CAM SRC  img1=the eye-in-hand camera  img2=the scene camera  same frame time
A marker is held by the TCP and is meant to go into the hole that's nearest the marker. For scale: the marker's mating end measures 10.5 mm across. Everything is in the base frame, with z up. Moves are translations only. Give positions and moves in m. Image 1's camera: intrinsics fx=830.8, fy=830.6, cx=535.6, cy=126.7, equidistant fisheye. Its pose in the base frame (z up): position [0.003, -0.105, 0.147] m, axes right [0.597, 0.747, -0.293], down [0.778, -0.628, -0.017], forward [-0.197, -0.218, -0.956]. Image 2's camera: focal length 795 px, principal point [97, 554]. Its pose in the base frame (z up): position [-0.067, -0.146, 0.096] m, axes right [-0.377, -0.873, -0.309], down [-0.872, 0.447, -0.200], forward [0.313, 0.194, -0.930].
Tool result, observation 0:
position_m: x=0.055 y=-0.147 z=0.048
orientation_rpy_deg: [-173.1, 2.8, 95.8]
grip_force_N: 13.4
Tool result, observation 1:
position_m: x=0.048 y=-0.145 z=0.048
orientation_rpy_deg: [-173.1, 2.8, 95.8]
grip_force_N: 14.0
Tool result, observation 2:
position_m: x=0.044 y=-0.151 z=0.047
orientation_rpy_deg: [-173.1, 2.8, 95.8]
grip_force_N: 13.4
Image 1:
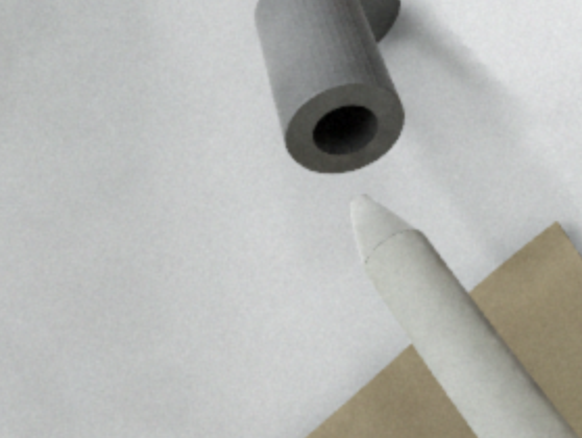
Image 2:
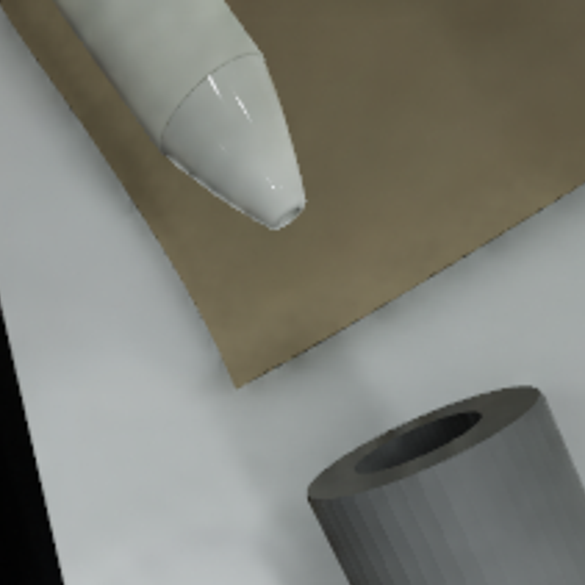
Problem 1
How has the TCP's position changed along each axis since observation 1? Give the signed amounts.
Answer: x=-0.004 y=-0.006 z=-0.001
